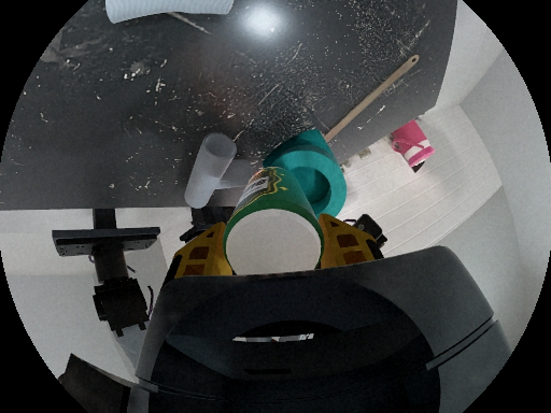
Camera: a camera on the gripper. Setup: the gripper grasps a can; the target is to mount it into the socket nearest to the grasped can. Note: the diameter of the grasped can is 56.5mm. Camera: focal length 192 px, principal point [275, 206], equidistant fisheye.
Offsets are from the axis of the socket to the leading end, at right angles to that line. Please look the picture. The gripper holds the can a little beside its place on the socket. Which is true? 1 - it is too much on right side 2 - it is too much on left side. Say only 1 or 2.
2
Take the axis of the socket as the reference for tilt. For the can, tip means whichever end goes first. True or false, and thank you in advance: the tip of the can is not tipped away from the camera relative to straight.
False
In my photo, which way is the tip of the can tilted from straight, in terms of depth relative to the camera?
Away from the camera
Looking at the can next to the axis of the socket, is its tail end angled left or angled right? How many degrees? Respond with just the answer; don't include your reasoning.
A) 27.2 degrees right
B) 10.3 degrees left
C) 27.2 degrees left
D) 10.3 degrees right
D
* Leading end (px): [273, 190]
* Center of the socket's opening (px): [304, 192]
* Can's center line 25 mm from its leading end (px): [273, 197]
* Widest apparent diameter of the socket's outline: 54 px
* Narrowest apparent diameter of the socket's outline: 50 px
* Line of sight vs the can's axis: 16.3 degrees
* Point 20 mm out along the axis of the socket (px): [302, 200]
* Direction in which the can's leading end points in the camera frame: [-0.01, -0.36, 0.93]
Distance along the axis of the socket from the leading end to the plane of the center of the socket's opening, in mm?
Unclear from this far: about 0 to 22 mm. A closer look would settle it.
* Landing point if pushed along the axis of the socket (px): [274, 188]
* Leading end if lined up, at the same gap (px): [303, 195]
